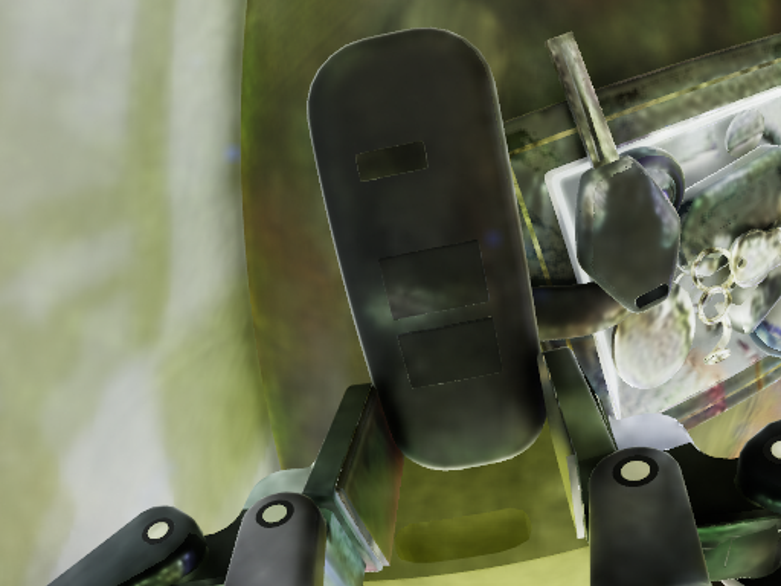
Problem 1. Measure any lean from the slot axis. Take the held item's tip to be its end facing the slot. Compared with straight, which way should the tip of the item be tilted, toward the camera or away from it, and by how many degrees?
Away from the camera, 4°
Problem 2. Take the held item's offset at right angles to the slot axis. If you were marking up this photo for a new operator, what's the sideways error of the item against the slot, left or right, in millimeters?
Right, 10 mm
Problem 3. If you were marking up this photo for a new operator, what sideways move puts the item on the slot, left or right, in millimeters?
Left, 10 mm
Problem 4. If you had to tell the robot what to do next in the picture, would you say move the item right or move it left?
I'd say move it left.
